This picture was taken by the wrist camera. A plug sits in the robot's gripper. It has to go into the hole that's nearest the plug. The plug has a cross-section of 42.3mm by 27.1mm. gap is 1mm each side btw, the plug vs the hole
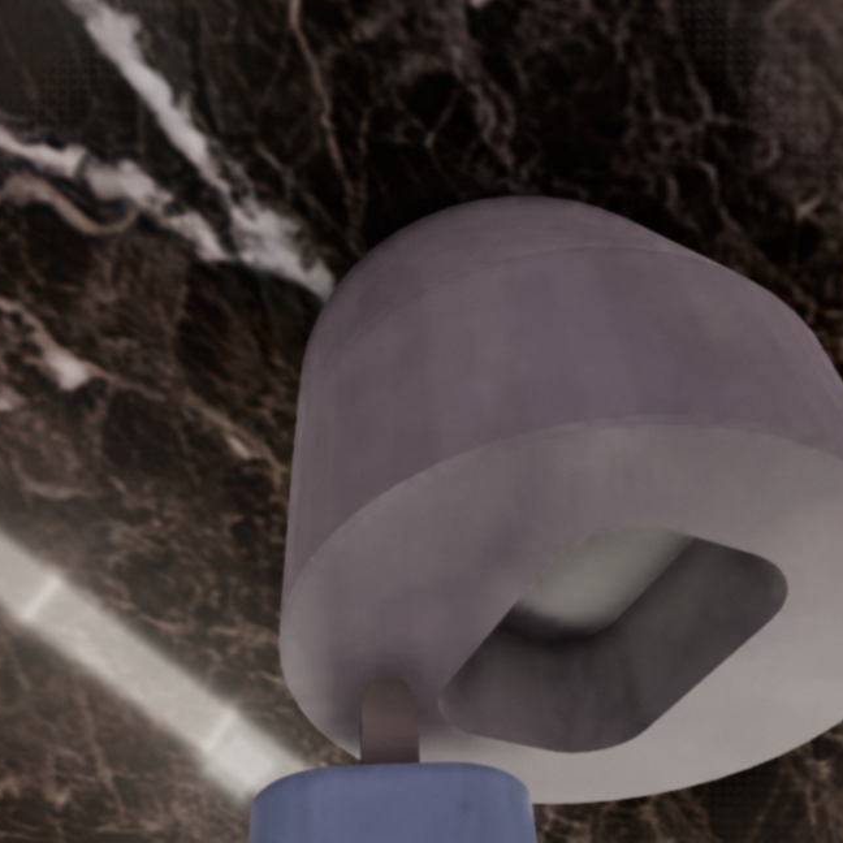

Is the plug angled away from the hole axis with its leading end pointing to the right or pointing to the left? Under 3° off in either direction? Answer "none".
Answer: none
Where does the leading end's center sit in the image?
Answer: [388, 708]
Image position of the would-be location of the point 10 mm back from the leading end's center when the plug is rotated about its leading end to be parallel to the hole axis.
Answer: [390, 792]
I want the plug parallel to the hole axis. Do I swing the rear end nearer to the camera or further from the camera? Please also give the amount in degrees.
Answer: Nearer, 3°
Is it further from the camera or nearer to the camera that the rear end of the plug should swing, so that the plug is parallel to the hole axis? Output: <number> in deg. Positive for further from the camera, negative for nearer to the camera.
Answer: -3
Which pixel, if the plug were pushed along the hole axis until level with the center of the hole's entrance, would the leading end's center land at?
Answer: [388, 683]
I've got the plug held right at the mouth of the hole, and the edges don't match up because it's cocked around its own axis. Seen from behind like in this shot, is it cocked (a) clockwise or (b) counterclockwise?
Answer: b
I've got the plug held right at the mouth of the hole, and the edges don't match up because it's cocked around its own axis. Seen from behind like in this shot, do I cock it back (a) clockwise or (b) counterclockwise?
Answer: a
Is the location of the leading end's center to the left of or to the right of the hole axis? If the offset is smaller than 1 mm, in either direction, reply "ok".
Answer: Left
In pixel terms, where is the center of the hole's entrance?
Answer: [603, 654]
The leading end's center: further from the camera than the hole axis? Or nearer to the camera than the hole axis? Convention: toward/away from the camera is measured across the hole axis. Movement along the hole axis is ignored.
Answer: Further
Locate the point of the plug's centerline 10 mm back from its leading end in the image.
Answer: [391, 794]
